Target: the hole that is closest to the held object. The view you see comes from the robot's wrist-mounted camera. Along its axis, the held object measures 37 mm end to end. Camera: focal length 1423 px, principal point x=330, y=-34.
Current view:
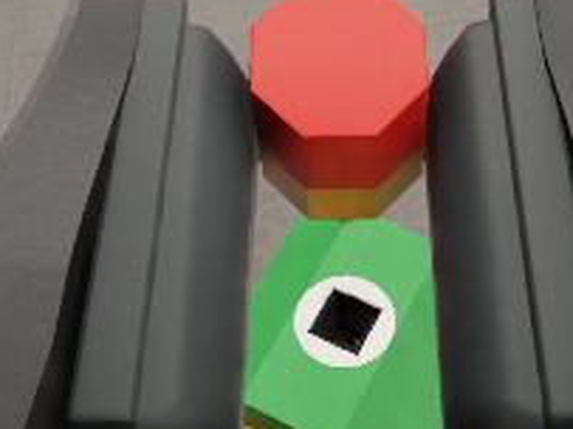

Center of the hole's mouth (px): x=345, y=320
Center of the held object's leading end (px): x=344, y=207
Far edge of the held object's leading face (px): x=343, y=188
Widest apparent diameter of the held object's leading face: 41 px
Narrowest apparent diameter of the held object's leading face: 38 px
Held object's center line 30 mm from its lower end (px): x=339, y=89
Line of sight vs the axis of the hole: 29 deg
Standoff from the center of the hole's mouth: 30 mm
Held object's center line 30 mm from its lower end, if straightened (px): x=335, y=36
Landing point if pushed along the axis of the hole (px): x=352, y=338
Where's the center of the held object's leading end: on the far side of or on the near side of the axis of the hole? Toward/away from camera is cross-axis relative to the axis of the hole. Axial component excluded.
Near side
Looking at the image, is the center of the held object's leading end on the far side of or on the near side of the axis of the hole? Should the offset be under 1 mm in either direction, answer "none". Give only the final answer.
Near side
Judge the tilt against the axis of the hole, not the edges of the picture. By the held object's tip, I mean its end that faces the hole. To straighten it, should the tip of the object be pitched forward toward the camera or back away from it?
The tip should be pitched forward toward the camera.
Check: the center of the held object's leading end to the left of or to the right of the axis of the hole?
Right
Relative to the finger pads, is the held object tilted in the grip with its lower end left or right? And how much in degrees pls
0 deg
